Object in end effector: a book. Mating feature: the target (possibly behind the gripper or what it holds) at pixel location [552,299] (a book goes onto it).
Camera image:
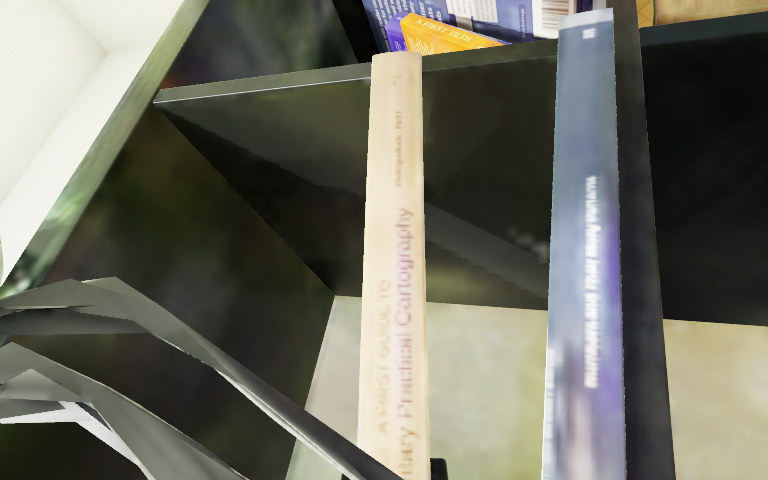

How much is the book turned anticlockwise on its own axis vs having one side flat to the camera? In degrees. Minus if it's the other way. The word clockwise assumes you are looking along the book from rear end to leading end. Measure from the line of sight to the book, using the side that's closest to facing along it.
16
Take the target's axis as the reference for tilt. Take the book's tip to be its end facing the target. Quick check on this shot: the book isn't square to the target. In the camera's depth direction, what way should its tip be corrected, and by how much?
Toward the camera, 16°
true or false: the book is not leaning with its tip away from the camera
false
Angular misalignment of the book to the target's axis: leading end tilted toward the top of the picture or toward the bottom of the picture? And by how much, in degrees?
Up, 4 degrees
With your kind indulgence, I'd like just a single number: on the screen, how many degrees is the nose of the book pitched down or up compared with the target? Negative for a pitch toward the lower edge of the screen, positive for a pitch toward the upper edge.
+4°
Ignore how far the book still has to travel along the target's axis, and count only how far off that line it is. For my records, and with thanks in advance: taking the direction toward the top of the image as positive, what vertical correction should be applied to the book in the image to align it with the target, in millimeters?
+12 mm
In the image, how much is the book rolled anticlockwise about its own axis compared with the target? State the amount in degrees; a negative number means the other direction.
-1
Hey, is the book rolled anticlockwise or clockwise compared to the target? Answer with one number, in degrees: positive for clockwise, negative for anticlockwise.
1
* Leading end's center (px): (425, 311)
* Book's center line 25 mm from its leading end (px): (383, 311)
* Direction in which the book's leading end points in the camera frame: [1.00, -0.01, -0.08]
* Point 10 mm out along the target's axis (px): (533, 297)
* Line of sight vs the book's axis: 89 degrees
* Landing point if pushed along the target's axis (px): (551, 321)
